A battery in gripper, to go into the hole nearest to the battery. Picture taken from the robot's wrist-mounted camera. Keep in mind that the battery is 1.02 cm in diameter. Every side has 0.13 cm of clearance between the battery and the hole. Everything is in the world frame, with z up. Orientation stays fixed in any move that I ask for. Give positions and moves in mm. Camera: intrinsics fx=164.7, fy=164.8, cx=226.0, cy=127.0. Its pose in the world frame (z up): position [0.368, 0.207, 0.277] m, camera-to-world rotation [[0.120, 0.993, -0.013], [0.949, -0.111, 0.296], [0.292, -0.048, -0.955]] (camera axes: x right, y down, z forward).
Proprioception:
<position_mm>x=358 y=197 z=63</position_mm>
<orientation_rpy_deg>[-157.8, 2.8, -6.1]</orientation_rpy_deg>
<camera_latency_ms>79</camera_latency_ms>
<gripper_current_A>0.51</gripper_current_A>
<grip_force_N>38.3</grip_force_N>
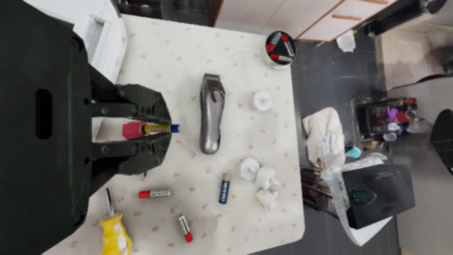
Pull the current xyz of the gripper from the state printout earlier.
x=358 y=197 z=63

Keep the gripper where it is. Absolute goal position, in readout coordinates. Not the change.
x=358 y=197 z=63
